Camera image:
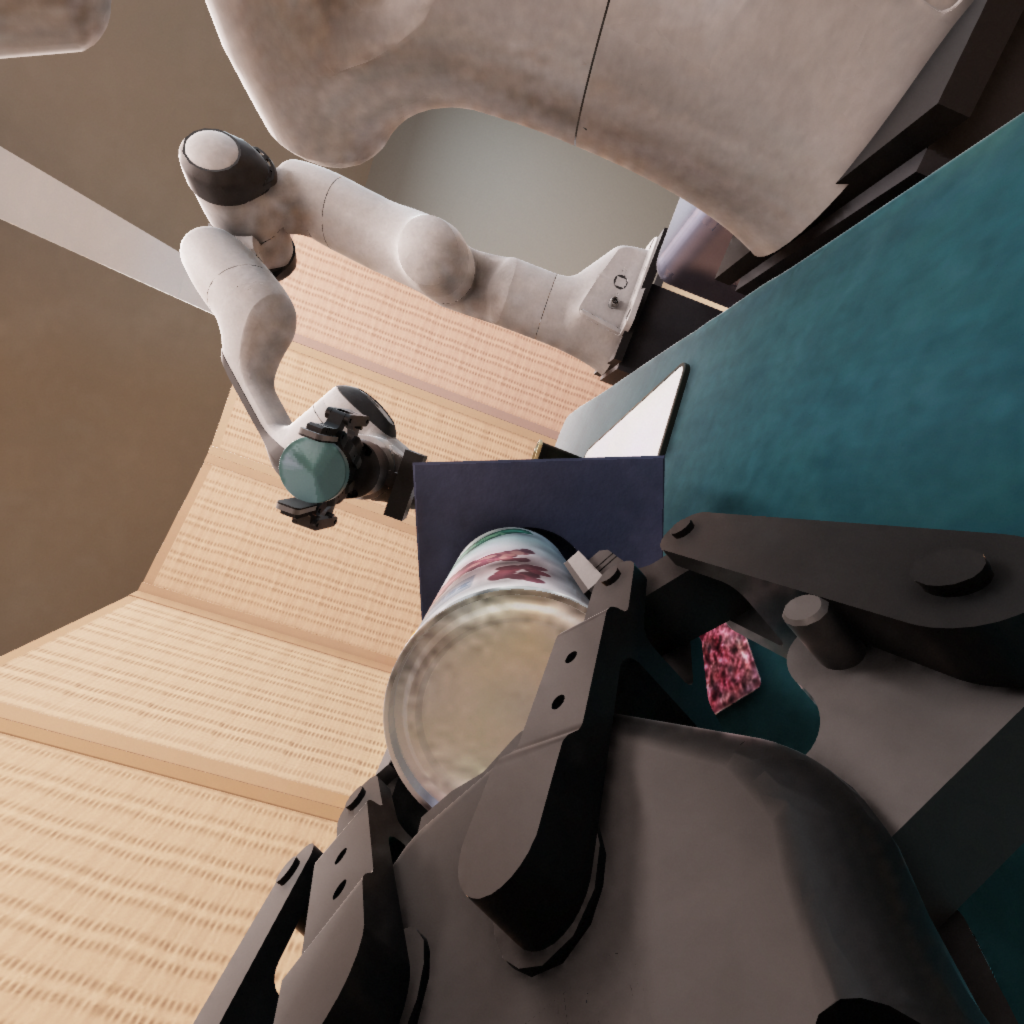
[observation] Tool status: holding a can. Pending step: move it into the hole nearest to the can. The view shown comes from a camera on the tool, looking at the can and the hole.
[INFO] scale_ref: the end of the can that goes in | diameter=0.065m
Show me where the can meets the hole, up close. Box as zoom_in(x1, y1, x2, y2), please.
zoom_in(360, 510, 710, 860)
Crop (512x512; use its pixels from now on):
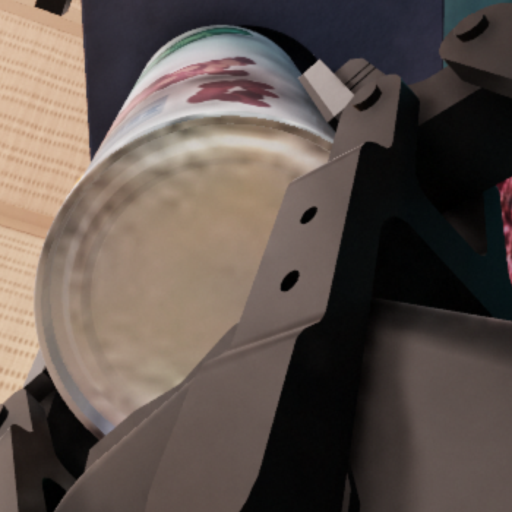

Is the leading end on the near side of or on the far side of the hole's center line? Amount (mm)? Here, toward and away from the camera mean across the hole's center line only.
Near side, 3.6 mm

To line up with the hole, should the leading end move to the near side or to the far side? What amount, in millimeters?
Far side, 3.6 mm

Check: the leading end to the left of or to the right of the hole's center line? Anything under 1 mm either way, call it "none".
Left

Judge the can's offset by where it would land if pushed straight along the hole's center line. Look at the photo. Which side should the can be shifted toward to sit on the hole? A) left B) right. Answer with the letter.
B

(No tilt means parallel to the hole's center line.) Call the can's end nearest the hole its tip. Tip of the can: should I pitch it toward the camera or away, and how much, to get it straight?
Toward, 2°

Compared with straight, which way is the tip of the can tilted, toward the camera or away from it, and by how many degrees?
Away from the camera, 2°

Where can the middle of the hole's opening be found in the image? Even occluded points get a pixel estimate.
(244, 117)

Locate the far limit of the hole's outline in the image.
(253, 206)

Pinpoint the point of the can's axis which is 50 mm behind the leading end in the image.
(223, 162)

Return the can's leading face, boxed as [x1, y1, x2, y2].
[132, 25, 308, 197]

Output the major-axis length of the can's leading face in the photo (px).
176 px

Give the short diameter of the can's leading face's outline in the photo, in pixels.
172 px

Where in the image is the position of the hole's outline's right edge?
(337, 108)

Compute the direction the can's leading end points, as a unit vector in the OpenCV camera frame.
[-0.01, -0.09, 1.00]

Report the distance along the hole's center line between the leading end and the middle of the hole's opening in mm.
2.2 mm

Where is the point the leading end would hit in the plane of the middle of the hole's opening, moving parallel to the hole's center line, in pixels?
(220, 110)

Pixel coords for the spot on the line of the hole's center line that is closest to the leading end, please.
(244, 119)

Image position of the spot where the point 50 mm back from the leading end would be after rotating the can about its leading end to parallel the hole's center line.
(223, 168)
